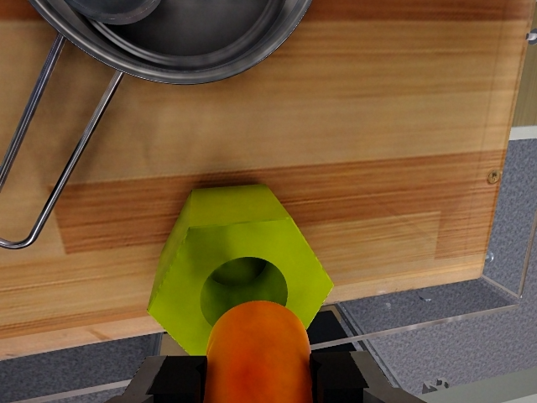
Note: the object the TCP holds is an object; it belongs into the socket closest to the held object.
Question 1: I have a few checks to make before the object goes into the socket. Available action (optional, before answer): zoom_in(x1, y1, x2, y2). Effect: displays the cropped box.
zoom_in(150, 163, 390, 403)
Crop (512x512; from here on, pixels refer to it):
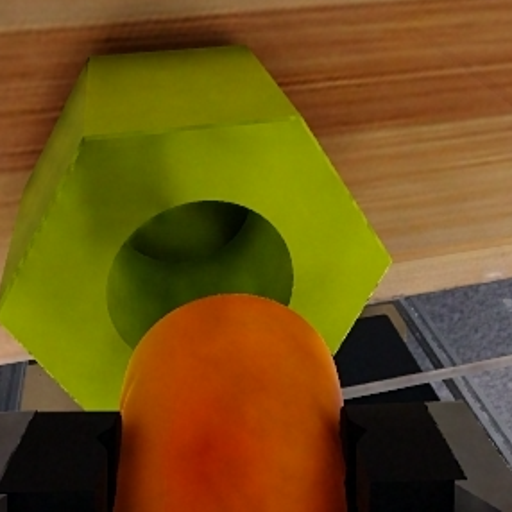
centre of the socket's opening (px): (203, 289)
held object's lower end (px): (233, 393)
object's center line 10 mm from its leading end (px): (234, 443)
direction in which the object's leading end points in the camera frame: [-0.04, -0.20, 0.98]
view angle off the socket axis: 35°
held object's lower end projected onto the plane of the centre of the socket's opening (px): (213, 312)
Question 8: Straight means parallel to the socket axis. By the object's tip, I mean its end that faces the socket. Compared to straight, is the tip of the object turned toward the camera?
No
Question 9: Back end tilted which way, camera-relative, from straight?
Toward the camera.
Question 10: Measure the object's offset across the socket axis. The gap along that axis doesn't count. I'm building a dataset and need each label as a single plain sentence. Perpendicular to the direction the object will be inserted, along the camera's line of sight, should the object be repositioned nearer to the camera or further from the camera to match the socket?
It should be repositioned nearer to the camera.
